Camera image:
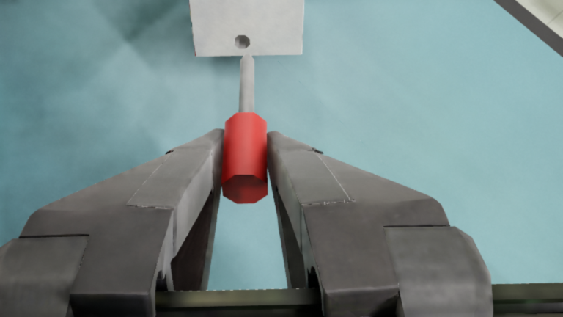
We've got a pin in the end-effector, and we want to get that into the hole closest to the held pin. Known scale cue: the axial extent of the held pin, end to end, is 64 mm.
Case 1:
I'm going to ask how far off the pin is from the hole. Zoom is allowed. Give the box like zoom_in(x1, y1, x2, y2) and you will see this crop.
zoom_in(160, 0, 330, 170)
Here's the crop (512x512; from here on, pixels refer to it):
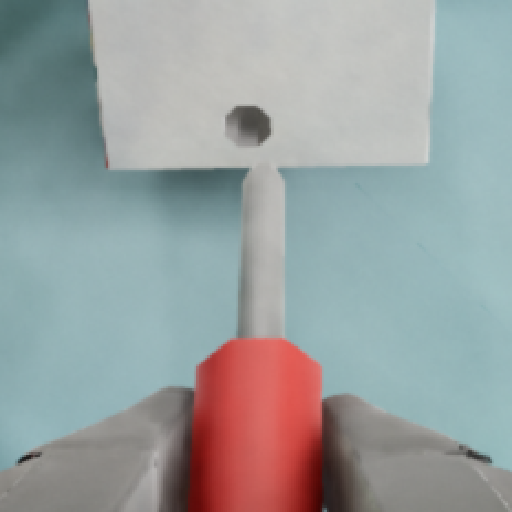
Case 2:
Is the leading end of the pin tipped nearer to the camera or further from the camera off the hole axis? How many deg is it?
Nearer, 3°
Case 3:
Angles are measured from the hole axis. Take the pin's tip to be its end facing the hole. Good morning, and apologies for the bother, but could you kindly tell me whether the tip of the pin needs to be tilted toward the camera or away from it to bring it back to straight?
Away
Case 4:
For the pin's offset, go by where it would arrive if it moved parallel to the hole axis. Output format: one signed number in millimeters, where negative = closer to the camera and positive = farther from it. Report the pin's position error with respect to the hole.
-7.8
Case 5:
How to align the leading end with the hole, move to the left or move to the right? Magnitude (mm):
Left, 2.2 mm
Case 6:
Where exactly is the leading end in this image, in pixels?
(264, 168)
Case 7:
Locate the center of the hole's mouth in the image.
(247, 126)
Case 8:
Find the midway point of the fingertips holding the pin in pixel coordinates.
(258, 437)
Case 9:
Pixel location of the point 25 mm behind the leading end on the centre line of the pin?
(261, 302)
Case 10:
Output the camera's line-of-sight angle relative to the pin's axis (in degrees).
36°
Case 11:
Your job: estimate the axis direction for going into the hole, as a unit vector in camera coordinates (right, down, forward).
[-0.05, -0.70, 0.72]
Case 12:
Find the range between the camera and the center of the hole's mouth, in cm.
22.1 cm
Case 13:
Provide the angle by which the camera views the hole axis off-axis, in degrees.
32°
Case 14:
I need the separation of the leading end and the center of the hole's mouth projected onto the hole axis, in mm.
21.9 mm
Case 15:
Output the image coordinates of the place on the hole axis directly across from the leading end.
(246, 220)
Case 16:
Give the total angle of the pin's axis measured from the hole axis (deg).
3°
